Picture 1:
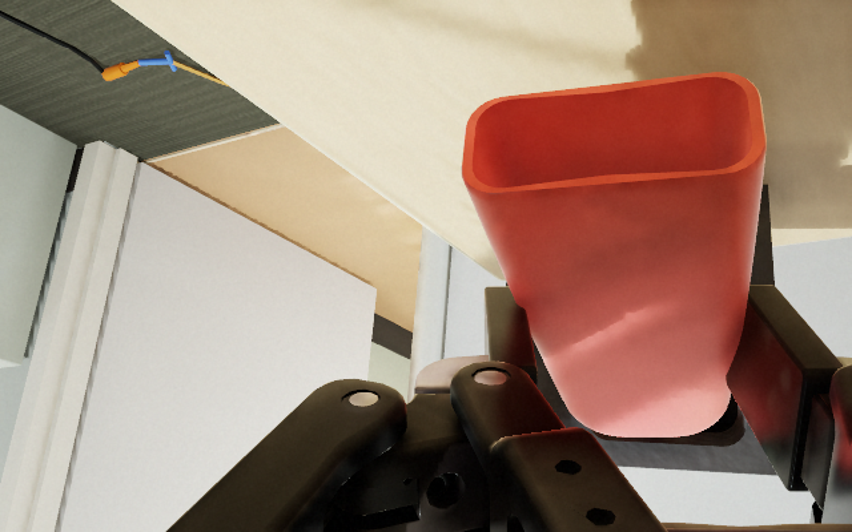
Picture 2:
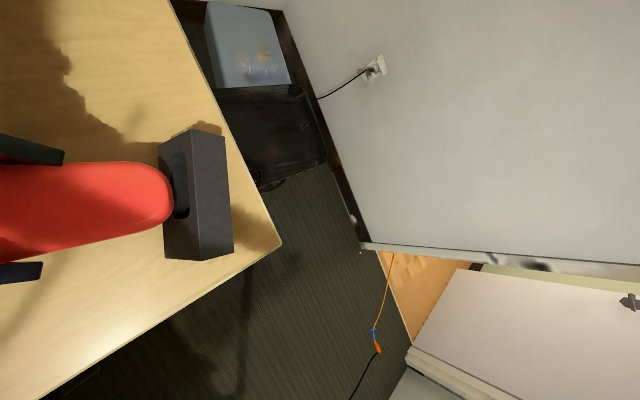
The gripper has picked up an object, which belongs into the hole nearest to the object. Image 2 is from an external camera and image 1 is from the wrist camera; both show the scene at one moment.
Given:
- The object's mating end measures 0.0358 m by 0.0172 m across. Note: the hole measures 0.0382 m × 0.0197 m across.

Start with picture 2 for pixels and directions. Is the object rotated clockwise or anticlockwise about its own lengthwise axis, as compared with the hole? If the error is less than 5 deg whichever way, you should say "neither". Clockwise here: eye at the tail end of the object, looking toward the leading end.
neither
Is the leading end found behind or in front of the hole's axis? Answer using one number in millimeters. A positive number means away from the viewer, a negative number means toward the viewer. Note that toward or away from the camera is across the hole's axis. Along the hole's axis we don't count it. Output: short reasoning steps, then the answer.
Leading end at (170, 192), hole at (178, 185)
Gap along the axis ≈ 4.6 mm
Pushed straight in, it lands at (180, 192)
Its miss has a component of 1.2 px toward the viewer
Scale that way ≈ 0.91 px/mm
Offset = 1.2 / 0.91 = 1.3 mm
Answer: -1.3
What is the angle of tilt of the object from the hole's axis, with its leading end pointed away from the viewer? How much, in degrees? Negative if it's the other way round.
-32
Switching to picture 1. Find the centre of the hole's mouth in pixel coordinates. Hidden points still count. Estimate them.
(665, 404)
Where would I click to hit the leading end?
(648, 410)
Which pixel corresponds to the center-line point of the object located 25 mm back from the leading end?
(642, 366)
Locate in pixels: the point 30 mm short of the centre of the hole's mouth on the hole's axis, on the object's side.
(674, 430)
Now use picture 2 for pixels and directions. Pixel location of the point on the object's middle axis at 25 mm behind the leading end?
(111, 200)
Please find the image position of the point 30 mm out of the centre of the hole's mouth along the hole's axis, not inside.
(106, 183)
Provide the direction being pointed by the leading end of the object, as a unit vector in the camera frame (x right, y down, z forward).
[0.88, -0.17, 0.44]
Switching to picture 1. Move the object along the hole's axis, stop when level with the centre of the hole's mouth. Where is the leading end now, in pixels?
(648, 406)
